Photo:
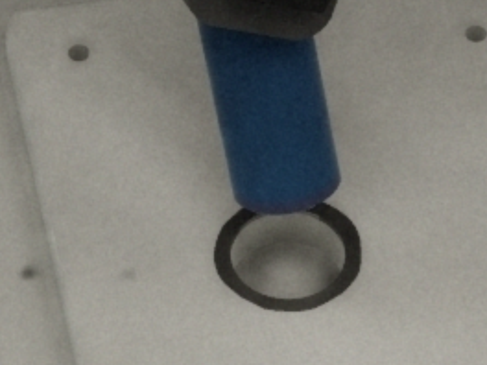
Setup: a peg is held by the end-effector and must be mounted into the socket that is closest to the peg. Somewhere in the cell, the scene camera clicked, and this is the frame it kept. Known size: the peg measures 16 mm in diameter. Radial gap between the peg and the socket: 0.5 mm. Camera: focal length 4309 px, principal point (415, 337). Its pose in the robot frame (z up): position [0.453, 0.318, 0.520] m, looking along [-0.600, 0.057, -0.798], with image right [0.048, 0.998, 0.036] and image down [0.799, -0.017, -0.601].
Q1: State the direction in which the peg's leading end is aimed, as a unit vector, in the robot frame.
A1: [0.34, 0.17, -0.92]
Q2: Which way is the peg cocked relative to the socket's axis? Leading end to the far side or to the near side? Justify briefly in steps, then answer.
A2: Leading end at (287, 188)
20 mm back along its center line: (264, 69)
If it were straight, that would be at (289, 99)
The difference has a component of 36.0 px to the far side
At about 5.35 px/mm, that's 36.0 / 5.35 = 6.7 mm
Its top leans asin(6.7 / 20) = 20° that way, so its leading end points to the near side
Answer: Near side
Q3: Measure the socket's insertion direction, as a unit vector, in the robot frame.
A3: [0.00, 0.00, -1.00]
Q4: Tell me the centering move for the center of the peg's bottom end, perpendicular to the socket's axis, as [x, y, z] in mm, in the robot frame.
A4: [-0.1, 0.2, 0.0]
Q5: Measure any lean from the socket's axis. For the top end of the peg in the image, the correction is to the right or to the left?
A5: right
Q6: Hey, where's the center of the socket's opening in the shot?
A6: (287, 253)
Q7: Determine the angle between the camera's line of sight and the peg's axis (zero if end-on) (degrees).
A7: 60
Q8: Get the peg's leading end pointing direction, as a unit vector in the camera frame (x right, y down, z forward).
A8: [0.15, 0.83, 0.54]
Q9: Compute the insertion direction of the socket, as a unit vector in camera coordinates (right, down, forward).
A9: [-0.04, 0.60, 0.80]
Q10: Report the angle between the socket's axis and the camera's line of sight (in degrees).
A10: 38
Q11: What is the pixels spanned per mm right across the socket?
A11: 6.7
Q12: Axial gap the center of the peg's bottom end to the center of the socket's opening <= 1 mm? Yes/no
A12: No
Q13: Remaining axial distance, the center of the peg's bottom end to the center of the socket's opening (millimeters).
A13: 15.7 mm
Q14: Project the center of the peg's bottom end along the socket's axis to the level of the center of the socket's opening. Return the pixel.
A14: (286, 254)
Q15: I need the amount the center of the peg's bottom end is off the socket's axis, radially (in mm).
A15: 0.3
